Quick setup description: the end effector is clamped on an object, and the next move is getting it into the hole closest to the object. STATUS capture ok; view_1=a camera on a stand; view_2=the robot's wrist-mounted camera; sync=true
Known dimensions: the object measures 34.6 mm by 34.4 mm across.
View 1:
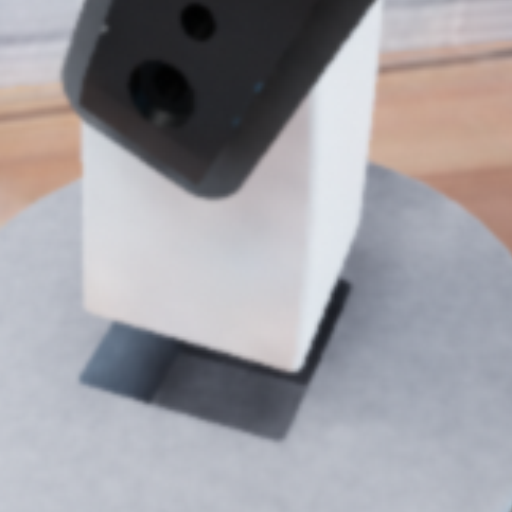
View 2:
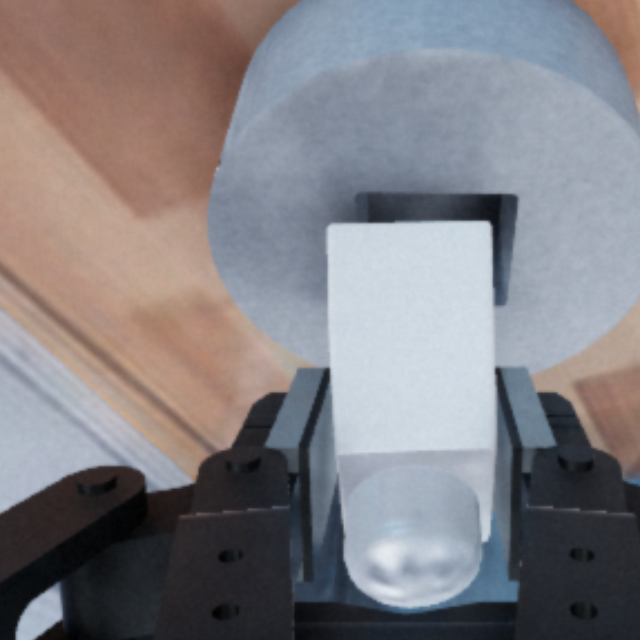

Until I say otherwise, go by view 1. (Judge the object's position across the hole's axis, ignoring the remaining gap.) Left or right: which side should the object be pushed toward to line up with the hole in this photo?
left
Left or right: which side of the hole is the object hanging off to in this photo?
right
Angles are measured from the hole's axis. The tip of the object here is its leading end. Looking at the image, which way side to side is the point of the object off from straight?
Left
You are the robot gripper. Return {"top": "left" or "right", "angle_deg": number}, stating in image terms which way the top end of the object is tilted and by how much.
{"top": "right", "angle_deg": 5}
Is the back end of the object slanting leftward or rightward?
It slants rightward.
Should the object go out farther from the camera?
No
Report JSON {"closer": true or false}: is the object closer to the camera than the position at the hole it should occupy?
{"closer": false}
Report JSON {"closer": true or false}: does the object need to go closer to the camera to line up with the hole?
{"closer": true}
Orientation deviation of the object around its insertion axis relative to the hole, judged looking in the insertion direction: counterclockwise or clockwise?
counterclockwise
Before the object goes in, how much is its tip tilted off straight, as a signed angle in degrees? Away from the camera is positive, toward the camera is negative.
+3°
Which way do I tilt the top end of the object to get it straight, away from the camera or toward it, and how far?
Away from the camera, 3 degrees
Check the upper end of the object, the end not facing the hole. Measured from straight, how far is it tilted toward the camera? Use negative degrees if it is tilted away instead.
3°
